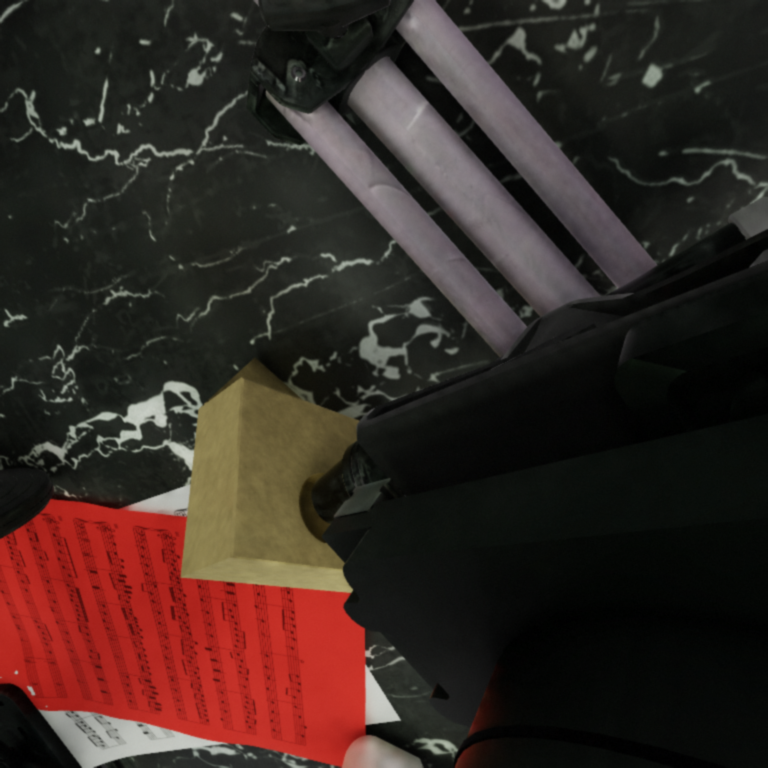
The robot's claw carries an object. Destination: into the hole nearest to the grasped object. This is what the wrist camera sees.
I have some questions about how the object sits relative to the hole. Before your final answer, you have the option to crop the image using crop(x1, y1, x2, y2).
crop(260, 450, 400, 590)
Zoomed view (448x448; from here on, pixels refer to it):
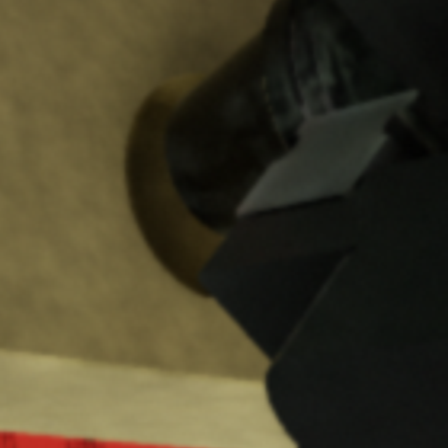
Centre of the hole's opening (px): (217, 184)
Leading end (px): (214, 166)
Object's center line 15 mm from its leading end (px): (304, 122)
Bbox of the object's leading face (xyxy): [155, 93, 269, 242]
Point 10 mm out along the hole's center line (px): (274, 161)
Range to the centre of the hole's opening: 21.1 cm
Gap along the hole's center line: 1.6 mm
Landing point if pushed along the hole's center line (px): (205, 170)
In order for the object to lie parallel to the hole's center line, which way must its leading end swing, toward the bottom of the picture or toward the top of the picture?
Up
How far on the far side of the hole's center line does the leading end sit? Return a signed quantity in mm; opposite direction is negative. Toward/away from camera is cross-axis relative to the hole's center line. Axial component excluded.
-1.0
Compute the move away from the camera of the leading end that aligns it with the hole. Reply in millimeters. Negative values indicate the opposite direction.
1.0
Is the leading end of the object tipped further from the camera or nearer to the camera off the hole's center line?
Nearer
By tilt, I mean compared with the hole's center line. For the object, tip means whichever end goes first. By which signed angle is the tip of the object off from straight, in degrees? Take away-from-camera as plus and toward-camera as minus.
-4°
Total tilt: 4°
